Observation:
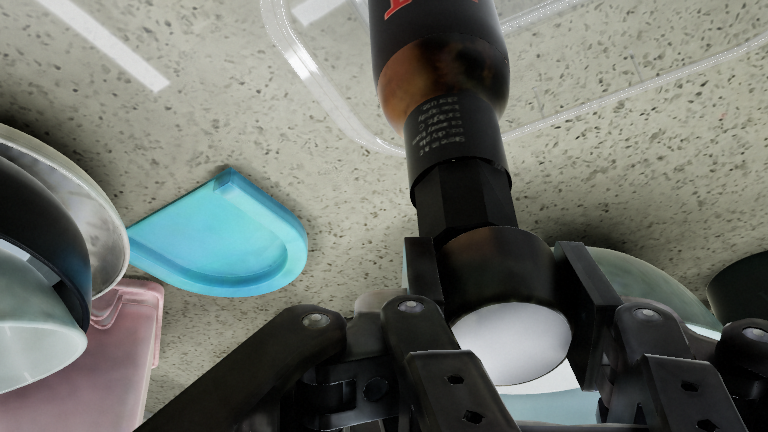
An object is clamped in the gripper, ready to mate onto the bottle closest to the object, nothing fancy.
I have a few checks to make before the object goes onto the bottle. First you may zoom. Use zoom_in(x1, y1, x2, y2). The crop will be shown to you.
zoom_in(350, 170, 610, 430)
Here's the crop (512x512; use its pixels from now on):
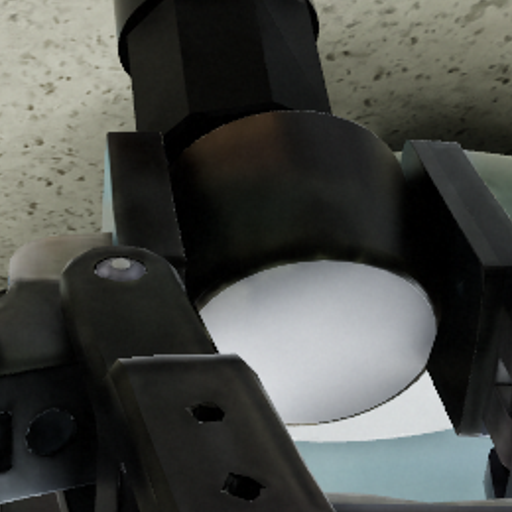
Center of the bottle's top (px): (238, 164)
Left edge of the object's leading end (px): (156, 222)
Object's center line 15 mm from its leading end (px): (294, 286)
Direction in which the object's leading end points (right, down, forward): [0.00, -0.64, 0.77]
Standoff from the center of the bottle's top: 6 mm
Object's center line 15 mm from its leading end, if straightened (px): (297, 301)
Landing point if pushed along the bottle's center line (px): (272, 168)
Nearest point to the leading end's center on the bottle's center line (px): (244, 199)

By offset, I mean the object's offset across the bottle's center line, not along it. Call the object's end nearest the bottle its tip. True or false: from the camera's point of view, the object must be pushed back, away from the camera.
False

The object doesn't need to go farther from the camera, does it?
No, it doesn't.

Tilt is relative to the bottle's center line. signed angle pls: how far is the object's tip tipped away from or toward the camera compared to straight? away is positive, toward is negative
+12.8°

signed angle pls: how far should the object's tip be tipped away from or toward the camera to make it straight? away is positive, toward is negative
-12.8°

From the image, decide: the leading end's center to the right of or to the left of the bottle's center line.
Right
